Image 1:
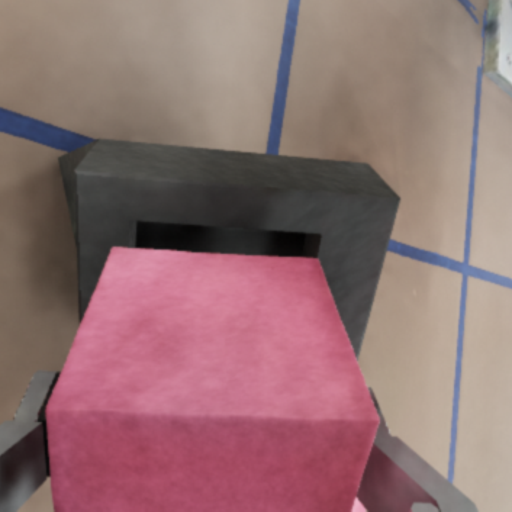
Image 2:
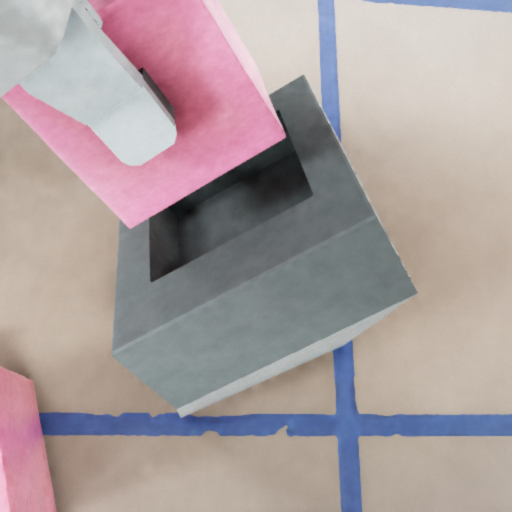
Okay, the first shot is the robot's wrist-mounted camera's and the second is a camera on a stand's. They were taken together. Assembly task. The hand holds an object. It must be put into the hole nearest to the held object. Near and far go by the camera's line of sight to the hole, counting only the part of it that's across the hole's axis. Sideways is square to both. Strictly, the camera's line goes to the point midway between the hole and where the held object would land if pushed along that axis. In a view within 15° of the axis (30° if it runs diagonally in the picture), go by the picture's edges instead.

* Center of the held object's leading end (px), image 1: (207, 334)
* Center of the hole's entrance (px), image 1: (216, 308)
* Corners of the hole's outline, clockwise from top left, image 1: (125, 218), (321, 234), (292, 383), (123, 375)
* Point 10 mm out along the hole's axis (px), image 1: (216, 326)
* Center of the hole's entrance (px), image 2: (219, 189)
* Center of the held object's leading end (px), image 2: (198, 140)
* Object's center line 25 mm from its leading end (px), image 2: (155, 84)
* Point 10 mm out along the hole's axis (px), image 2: (205, 169)
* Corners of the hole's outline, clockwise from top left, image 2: (148, 184), (279, 107), (313, 195), (149, 284)
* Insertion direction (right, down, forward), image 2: [0.49, 0.63, 0.61]
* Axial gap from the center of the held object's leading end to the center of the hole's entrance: 19.2 mm
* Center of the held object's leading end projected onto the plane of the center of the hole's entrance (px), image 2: (227, 179)
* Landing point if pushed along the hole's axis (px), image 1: (208, 299)

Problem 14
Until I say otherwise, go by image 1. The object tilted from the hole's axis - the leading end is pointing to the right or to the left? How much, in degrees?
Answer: 0°

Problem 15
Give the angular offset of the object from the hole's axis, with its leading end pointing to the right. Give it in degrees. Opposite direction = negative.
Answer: 0

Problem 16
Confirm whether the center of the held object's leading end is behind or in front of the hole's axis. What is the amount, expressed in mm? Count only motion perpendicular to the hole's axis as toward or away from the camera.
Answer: In front, 3.8 mm

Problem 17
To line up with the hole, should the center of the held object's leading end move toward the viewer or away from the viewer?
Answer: Away

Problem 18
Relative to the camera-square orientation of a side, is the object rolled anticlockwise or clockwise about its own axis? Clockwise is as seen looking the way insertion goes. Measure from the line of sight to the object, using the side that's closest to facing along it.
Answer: Clockwise

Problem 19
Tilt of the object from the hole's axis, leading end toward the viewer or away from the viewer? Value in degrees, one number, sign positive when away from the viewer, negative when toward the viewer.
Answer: -1
